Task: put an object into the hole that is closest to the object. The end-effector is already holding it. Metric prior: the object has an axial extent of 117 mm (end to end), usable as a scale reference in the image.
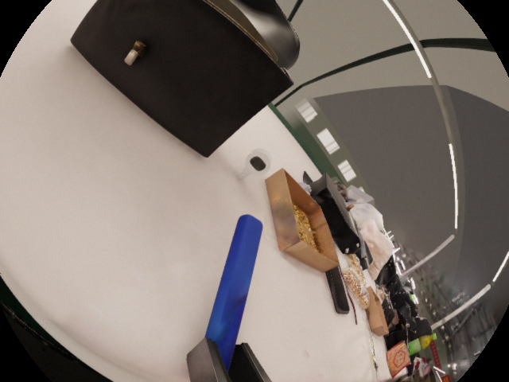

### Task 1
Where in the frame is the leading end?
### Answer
(251, 217)

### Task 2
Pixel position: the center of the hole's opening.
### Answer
(257, 163)

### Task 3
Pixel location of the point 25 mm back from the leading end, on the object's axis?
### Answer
(244, 248)

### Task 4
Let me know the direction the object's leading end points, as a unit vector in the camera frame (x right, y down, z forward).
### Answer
[0.21, -0.79, 0.58]

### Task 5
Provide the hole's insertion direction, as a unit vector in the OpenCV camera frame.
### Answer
[0.15, -0.44, 0.89]

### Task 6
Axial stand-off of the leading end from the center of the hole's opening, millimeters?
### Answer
Hard to tell at this size: roughly 109 to 136 mm. A closer look would help.

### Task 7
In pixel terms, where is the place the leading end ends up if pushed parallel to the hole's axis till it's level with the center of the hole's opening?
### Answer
(266, 166)

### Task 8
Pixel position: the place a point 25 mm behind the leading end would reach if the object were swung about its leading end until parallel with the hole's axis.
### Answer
(245, 238)

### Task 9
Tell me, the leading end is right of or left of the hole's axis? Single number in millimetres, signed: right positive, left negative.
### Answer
11.9

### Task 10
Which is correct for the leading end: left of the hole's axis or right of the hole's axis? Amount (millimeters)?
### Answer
Right, 11.9 mm

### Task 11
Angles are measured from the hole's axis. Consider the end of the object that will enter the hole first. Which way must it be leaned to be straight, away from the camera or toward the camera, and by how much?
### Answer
Away from the camera, 27°

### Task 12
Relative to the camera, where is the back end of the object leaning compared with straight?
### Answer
Away from the camera
